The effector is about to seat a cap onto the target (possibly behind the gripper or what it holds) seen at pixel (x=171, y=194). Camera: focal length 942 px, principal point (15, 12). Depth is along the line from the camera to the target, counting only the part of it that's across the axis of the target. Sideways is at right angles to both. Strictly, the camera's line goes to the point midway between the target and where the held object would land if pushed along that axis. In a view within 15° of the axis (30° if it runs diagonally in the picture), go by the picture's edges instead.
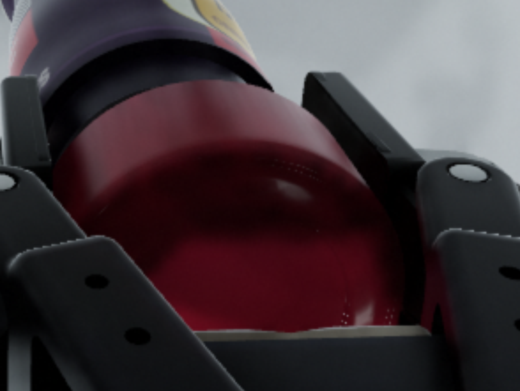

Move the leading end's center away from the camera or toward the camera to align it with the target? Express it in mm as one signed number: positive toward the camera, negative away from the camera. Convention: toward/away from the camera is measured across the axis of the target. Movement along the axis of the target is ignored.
-0.6
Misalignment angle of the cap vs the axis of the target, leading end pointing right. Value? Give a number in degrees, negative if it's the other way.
0.6
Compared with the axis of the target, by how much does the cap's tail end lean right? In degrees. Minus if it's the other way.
-0.6
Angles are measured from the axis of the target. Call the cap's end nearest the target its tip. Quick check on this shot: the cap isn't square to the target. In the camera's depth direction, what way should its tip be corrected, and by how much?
Toward the camera, 4.2°
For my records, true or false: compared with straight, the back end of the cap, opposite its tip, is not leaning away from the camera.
True
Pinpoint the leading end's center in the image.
(196, 226)
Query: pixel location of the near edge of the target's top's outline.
(131, 92)
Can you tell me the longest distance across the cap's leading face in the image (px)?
322 px
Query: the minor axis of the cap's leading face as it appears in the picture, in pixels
275 px
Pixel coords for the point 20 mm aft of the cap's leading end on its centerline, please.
(227, 304)
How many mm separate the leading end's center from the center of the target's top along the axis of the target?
10.9 mm
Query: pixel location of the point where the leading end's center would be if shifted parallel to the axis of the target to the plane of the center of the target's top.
(181, 188)
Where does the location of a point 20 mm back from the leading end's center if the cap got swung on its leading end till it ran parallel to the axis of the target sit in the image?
(231, 312)
